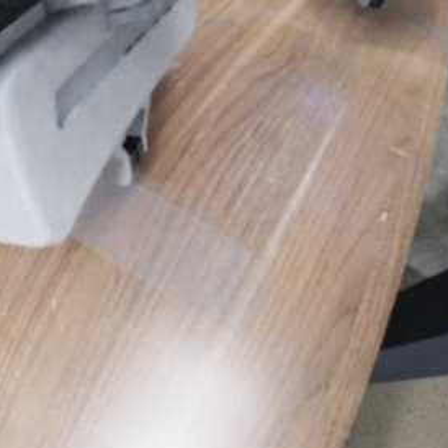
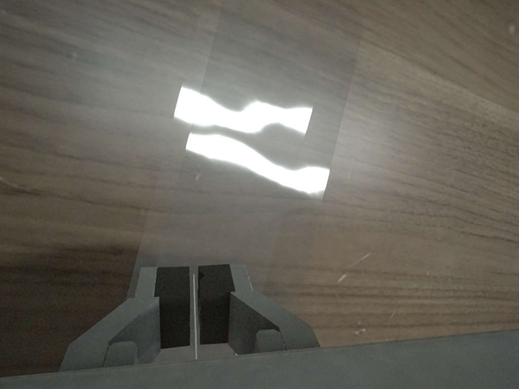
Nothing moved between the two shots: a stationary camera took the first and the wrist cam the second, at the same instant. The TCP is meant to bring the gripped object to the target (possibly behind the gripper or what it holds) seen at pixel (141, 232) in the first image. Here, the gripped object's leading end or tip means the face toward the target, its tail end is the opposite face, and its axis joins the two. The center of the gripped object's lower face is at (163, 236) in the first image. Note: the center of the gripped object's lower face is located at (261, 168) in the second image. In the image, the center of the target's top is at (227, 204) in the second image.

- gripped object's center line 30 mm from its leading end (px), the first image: (170, 216)
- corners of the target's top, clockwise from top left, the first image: (83, 152), (256, 252), (213, 327), (30, 217)
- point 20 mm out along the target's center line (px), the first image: (141, 220)
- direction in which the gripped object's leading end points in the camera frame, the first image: [-0.35, 0.18, 0.92]
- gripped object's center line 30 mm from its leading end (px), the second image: (298, 167)
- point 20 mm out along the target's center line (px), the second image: (242, 212)
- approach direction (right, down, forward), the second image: [-0.38, -0.13, 0.91]
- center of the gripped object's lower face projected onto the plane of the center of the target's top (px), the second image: (242, 165)
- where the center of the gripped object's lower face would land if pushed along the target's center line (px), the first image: (161, 248)

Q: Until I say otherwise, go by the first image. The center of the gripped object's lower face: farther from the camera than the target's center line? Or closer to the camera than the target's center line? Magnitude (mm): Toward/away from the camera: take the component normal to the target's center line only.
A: closer, 11 mm

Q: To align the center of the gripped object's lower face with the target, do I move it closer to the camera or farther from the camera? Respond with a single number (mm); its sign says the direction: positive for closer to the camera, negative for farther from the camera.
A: -11

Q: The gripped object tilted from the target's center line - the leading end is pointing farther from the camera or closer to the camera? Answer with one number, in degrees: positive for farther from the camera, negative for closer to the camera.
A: 1

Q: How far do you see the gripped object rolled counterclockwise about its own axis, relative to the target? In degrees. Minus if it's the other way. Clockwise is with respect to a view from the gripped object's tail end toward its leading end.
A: -1

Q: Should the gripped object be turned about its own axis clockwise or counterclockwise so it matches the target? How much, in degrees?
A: counterclockwise, 1°

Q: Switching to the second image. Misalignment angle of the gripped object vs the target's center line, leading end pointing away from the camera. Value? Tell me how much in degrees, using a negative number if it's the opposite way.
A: 1
